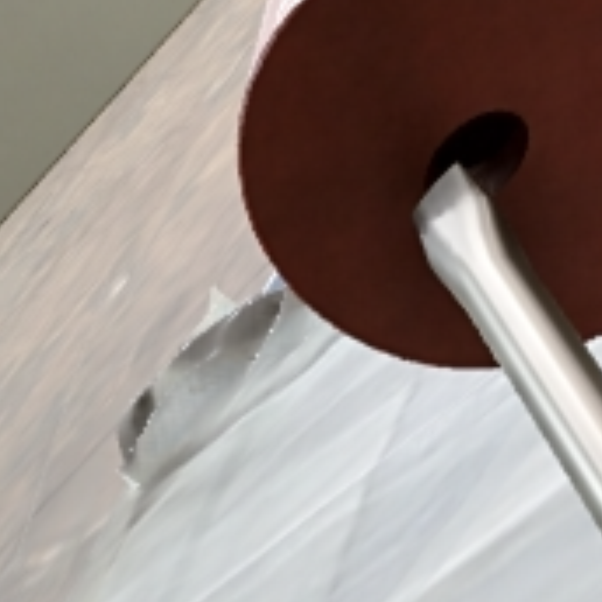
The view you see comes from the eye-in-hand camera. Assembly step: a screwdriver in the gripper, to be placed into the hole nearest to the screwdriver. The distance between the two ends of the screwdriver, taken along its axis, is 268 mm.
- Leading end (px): (435, 190)
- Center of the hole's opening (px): (476, 160)
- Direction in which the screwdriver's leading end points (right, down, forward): [-0.35, -0.36, 0.86]
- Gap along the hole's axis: 2 mm
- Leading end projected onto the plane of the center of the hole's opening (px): (435, 185)

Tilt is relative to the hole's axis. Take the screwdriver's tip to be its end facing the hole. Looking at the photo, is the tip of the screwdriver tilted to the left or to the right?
To the left.

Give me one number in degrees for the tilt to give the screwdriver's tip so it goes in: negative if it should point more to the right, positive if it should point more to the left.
-12°

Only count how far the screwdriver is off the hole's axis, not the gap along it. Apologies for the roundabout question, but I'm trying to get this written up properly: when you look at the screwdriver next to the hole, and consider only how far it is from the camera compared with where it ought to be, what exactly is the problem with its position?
It's too far from the camera

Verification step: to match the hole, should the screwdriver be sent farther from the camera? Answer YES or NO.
NO

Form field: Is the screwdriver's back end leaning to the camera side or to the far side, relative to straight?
The back end leans 2° to the camera side.

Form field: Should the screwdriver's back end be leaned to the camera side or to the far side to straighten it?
The back end should be leaned 2° to the far side.
